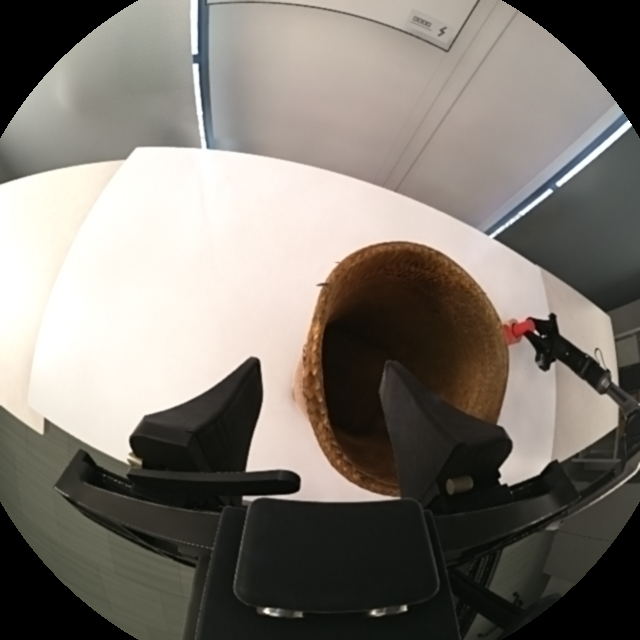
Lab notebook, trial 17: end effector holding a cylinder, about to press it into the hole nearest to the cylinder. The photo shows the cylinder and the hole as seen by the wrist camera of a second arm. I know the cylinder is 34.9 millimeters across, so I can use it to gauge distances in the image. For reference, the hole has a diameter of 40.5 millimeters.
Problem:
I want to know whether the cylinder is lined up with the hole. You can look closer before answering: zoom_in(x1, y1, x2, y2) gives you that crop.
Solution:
zoom_in(480, 280, 580, 380)
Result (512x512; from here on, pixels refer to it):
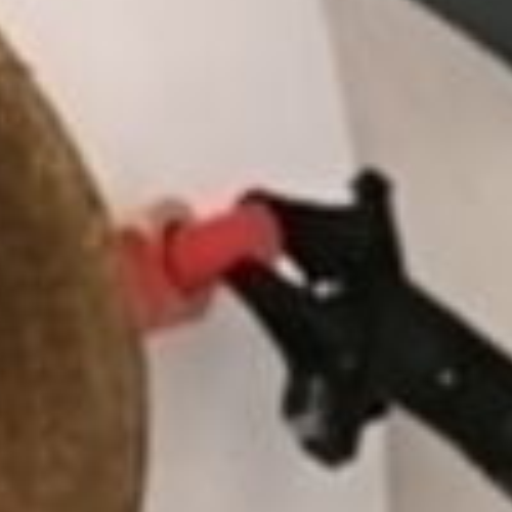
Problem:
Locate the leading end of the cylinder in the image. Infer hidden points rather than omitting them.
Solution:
(189, 260)
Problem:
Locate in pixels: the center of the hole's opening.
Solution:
(183, 258)
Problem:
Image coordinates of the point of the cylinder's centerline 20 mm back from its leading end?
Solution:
(219, 250)
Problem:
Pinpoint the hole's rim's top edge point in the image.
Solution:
(172, 219)
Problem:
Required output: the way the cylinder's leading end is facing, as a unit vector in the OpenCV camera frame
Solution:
[-0.19, 0.27, 0.94]
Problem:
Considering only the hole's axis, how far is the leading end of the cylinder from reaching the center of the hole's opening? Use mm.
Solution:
Unclear from this far: probably 0 to 47 mm. A closer look would settle it.
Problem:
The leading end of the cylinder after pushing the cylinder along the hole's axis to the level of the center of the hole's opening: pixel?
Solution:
(186, 261)
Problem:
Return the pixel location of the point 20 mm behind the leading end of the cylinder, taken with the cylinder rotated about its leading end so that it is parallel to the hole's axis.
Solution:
(219, 250)
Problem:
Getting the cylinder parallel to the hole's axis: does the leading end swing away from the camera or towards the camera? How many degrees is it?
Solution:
1 degree towards
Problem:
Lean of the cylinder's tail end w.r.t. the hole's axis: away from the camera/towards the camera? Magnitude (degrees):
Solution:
1 degree towards
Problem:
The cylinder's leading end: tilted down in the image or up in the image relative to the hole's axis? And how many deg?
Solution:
1 degree up
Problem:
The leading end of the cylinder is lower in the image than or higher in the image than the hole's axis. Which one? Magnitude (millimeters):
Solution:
Hard to tell from this view: somewhere between 0.0 mm and 11.0 mm lower. A closer look or another angle would help.
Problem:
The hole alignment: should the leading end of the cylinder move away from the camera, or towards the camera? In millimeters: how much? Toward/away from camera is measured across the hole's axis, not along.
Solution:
Can't tell exactly from this view: somewhere between 8.0 mm towards and 13.0 mm away. A closer look or another angle would help.
